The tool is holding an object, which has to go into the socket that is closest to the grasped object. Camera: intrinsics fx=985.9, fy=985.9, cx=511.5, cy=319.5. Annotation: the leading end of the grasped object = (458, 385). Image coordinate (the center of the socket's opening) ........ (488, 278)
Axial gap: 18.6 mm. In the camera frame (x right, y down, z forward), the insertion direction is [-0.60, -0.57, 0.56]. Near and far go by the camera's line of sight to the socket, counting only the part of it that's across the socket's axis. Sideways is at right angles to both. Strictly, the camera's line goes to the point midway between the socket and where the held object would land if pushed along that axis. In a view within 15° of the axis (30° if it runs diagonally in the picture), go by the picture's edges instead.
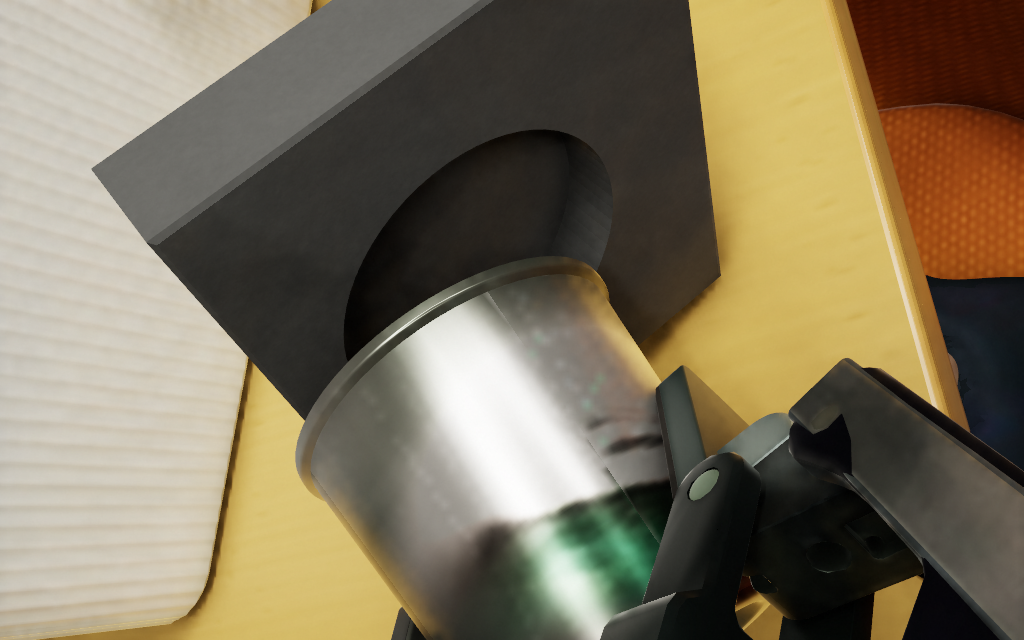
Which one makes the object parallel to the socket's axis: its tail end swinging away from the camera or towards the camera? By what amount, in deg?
8° towards
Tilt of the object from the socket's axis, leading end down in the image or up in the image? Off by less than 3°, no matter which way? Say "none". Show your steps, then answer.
Leading end at (458, 385)
50 mm back along its center line: (611, 606)
If it were straight, that would be at (634, 571)
The difference has a component of 43.3 px down in the image
At about 6.04 px/mm, that's 43.3 / 6.04 = 7.2 mm
Its tail end leans asin(7.2 / 50) = 8° that way, so its leading end points up in the image
Answer: Up
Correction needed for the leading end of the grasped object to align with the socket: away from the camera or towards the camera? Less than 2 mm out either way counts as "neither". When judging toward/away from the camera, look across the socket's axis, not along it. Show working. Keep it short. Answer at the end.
Leading end at (458, 385), socket at (488, 278)
Gap along the axis ≈ 18.6 mm
Pushed straight in, it lands at (406, 330)
Its miss has a component of 22.0 px towards the camera
Scale that way ≈ 2.96 px/mm
Offset = 22.0 / 2.96 = 7.4 mm
Answer: Away
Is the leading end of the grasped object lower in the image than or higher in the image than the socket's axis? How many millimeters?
19.3 mm lower
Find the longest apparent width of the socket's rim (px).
331
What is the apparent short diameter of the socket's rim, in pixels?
200
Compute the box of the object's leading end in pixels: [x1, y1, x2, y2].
[295, 256, 604, 498]
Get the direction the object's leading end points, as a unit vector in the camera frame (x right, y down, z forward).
[-0.54, -0.71, 0.44]
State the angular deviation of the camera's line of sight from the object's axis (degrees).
65
